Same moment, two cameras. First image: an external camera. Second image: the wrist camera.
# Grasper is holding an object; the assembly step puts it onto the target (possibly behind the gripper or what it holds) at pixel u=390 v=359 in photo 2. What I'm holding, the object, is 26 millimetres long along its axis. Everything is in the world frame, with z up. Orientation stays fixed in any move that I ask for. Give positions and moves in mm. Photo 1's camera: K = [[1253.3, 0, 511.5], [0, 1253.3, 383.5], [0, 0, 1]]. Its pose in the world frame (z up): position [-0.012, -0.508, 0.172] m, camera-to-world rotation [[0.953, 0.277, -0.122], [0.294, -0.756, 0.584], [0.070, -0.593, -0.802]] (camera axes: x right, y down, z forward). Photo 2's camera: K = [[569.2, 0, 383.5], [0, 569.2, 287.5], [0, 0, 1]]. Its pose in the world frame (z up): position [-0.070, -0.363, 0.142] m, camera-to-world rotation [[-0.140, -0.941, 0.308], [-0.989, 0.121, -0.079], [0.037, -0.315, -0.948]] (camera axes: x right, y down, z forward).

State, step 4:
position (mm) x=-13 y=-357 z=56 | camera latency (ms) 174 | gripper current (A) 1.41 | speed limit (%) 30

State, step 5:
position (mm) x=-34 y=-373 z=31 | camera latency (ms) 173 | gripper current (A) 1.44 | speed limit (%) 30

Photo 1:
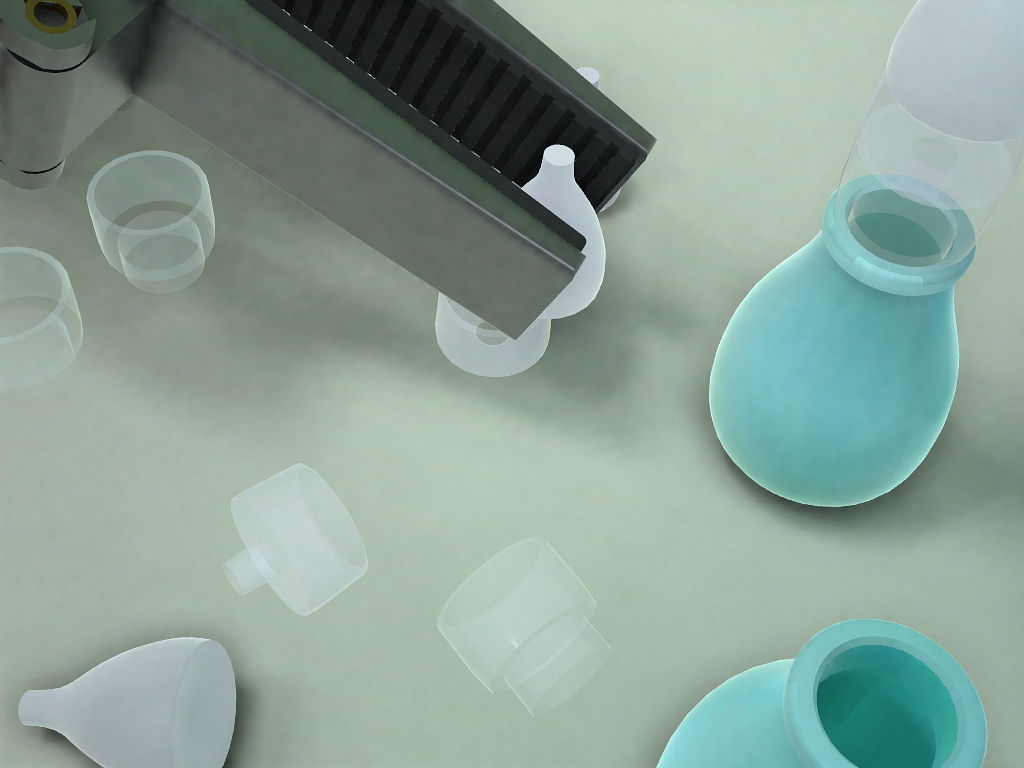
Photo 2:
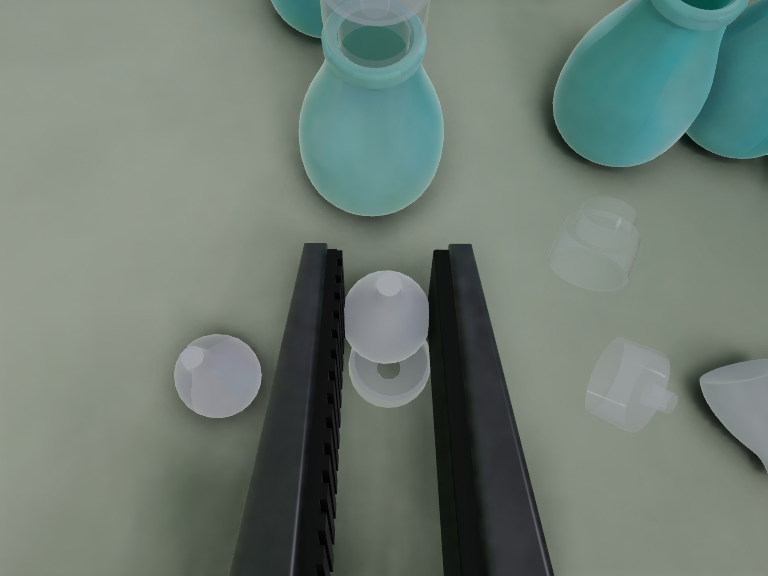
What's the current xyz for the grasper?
x=-34 y=-373 z=31

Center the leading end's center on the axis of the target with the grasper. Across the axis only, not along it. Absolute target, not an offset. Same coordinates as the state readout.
x=-41 y=-373 z=31

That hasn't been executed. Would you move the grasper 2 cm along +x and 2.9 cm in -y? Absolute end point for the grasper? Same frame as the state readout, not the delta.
x=-14 y=-402 z=31

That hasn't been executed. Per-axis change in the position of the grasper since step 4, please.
x=-21 y=-16 z=-25
